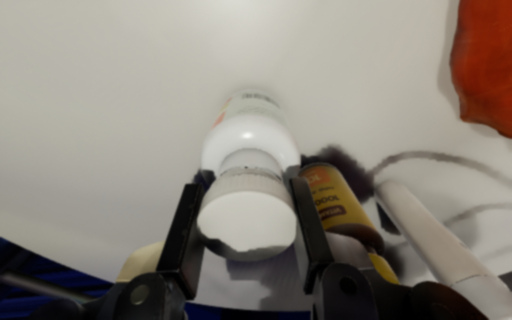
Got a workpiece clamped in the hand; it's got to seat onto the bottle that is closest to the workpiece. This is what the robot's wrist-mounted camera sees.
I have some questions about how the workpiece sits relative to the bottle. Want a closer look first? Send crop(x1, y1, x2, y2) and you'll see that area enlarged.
crop(180, 130, 330, 280)
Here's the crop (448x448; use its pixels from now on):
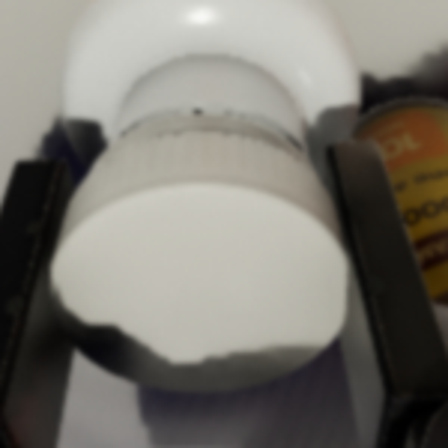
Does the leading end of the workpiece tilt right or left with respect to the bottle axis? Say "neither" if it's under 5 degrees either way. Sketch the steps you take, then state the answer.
Leading end at (202, 212)
10 mm back along its center line: (202, 263)
If it were straight, that would be at (200, 262)
The difference has a component of 1.6 px right
At about 7.27 px/mm, that's 1.6 / 7.27 = 0.2 mm
Its tail end leans asin(0.2 / 10) = 1° that way, so its leading end points left
Answer: neither
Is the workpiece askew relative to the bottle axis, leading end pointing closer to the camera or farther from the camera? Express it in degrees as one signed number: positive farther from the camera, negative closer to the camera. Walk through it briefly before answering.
If it were straight, the workpiece would be seen about 42° from end-on
It's seen about 43° from end-on
Its tail end leans 43 - 42 = 1° farther from the camera, so its leading end points closer to the camera
Answer: -1
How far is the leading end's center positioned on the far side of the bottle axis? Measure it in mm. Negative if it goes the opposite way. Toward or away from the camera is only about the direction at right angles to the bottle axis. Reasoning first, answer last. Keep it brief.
Leading end at (202, 212), bottle at (206, 191)
Gap along the axis ≈ 1.3 mm
Pushed straight on, it lands at (203, 207)
Its miss has a component of 16.1 px farther from the camera
Scale that way ≈ 5.06 px/mm
Offset = 16.1 / 5.06 = 3.2 mm
Answer: 3.2
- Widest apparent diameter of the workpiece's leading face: 239 px
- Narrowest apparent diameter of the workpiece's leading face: 180 px
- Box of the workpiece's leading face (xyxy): [82, 113, 321, 293]
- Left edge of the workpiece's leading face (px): (82, 210)
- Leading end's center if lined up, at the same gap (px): (206, 196)
